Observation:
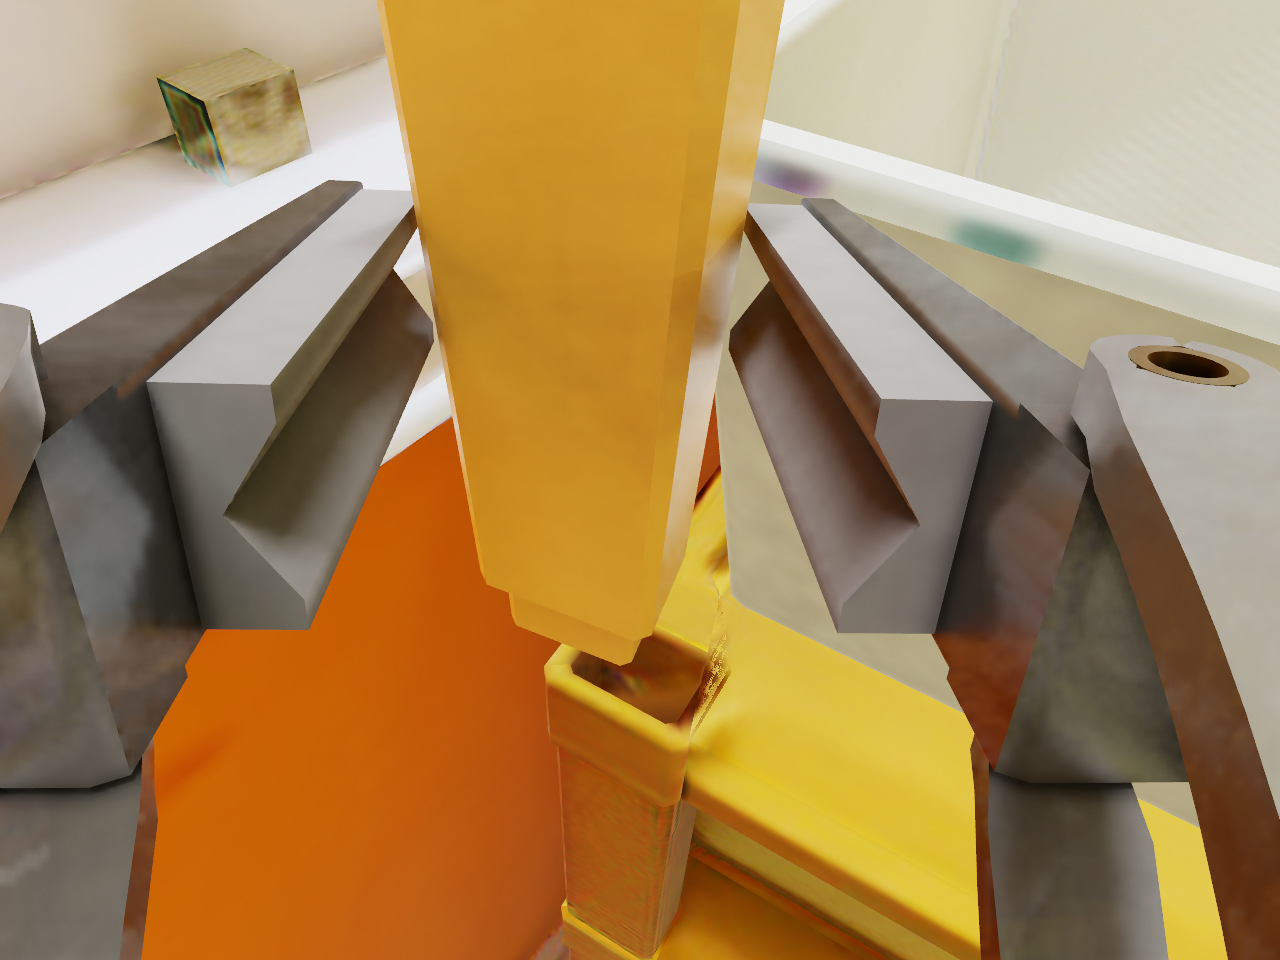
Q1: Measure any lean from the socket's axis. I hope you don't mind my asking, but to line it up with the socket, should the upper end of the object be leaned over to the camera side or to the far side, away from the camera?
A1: Far side
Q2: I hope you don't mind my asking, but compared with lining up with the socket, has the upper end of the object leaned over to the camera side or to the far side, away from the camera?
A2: Camera side
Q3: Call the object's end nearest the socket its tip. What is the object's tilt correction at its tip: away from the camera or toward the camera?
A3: The tip needs 8° toward the camera.
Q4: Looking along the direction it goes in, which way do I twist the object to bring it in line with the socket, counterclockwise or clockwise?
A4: Twist it 9° clockwise.
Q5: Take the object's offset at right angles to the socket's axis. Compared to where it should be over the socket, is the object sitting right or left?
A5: left
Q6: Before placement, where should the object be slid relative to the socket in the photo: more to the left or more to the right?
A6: It should be slid more to the right.
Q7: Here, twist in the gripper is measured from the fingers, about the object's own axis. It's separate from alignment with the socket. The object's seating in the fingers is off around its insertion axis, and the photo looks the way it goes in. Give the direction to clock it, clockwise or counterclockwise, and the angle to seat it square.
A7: counterclockwise, 23°
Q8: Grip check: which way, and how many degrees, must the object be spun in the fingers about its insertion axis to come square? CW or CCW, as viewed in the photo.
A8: CCW 23°
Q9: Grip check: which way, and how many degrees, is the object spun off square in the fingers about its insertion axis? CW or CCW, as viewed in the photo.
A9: CW 23°
